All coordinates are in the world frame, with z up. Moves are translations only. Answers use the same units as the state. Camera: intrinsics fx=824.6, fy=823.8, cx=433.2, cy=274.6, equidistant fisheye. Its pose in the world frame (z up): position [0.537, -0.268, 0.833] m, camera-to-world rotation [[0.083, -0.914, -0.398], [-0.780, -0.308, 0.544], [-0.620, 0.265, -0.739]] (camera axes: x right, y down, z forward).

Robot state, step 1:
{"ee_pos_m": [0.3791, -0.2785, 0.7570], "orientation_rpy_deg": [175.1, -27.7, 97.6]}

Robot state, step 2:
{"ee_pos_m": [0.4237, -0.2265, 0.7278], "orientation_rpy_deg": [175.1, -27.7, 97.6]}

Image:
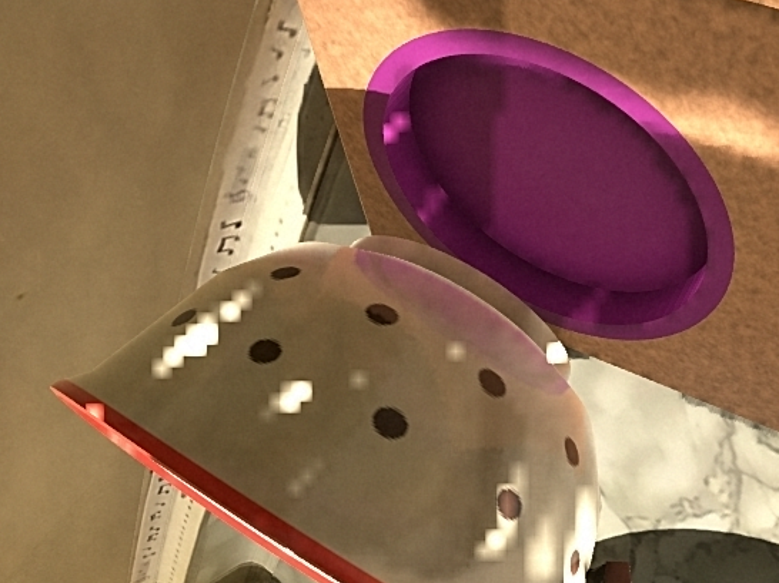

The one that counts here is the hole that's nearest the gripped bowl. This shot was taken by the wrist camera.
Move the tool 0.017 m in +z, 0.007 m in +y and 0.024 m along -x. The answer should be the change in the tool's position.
[-0.0240, 0.0070, 0.0170]

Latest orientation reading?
[175.1, -27.7, 97.6]

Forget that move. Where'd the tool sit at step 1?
[0.3791, -0.2785, 0.7570]
